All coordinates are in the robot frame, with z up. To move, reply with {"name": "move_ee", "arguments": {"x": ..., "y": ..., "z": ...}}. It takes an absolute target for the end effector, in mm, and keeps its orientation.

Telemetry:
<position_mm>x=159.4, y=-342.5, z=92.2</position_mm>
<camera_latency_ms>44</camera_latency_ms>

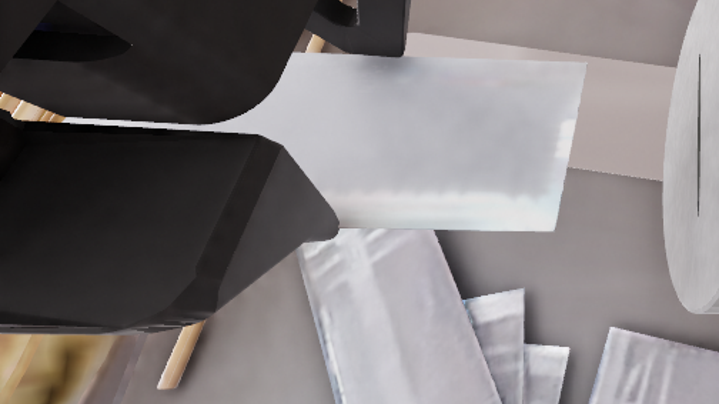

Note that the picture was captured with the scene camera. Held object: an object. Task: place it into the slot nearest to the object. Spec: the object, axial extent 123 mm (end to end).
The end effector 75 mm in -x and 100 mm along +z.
{"name": "move_ee", "arguments": {"x": 84.4, "y": -342.5, "z": 192.2}}
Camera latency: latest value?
44 ms
